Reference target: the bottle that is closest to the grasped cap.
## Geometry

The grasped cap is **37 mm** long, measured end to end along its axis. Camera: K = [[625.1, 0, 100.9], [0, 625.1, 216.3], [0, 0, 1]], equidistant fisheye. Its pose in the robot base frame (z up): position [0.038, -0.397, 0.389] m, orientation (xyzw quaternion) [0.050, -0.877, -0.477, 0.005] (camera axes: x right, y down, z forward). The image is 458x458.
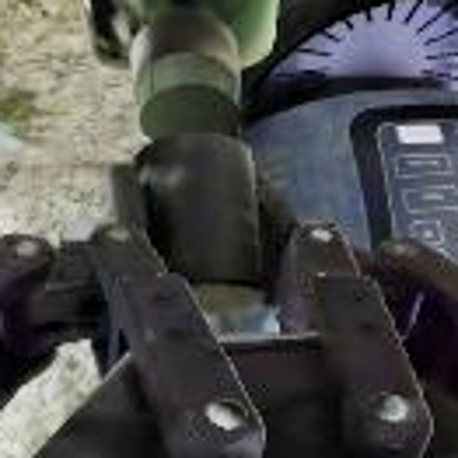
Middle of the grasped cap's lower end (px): (192, 161)
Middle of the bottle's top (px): (189, 119)
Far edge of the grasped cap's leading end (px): (194, 186)
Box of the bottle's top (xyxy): [138, 83, 240, 151]
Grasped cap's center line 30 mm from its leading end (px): (199, 272)
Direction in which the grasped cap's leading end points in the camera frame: [0.00, -0.92, 0.38]
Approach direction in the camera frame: [0.04, -0.84, 0.54]
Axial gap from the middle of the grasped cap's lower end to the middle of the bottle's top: 13.3 mm
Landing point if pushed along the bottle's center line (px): (190, 123)

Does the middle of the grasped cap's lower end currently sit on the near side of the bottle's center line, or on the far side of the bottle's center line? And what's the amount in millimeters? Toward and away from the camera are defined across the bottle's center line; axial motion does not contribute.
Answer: Far side, 1.6 mm

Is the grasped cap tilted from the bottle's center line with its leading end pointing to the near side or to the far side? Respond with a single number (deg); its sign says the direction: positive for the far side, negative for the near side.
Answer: -11

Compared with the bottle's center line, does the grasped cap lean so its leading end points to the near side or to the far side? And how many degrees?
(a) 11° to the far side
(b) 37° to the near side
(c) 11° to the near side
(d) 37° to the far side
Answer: c

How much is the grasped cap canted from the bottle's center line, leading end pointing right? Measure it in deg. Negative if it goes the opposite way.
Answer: -1

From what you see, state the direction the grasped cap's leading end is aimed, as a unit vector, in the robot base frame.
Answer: [0.06, -0.18, -0.98]
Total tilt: 11°
